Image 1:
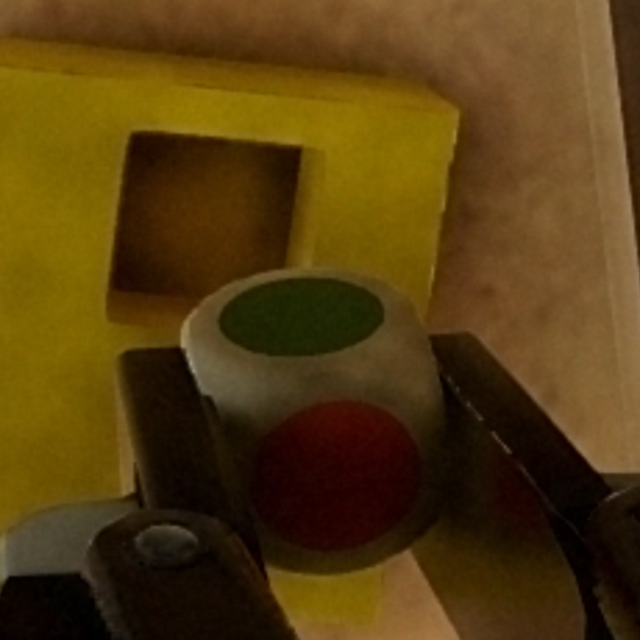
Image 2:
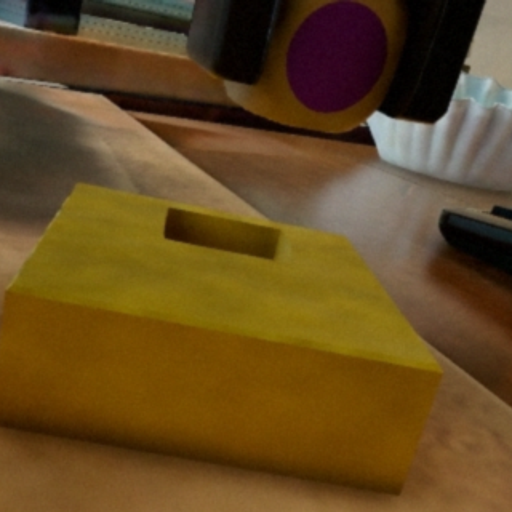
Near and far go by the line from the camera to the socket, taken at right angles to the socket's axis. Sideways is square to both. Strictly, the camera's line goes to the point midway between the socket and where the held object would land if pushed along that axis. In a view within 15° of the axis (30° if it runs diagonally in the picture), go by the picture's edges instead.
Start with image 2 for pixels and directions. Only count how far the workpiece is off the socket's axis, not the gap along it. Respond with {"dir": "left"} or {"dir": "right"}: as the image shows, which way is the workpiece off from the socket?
{"dir": "right"}

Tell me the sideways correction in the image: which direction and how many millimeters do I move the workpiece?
Left, 5.3 mm

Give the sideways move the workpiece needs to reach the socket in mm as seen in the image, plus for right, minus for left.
-5.3 mm

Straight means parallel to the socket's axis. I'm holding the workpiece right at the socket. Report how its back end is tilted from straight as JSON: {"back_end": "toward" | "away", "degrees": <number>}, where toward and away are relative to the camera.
{"back_end": "toward", "degrees": 7}

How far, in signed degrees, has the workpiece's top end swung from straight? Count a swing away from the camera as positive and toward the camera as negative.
-7°

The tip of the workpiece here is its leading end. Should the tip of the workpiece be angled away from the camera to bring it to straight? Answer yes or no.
no

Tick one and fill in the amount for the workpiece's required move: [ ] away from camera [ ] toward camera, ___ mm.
Away from camera, 5.3 mm

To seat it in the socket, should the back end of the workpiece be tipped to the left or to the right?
left
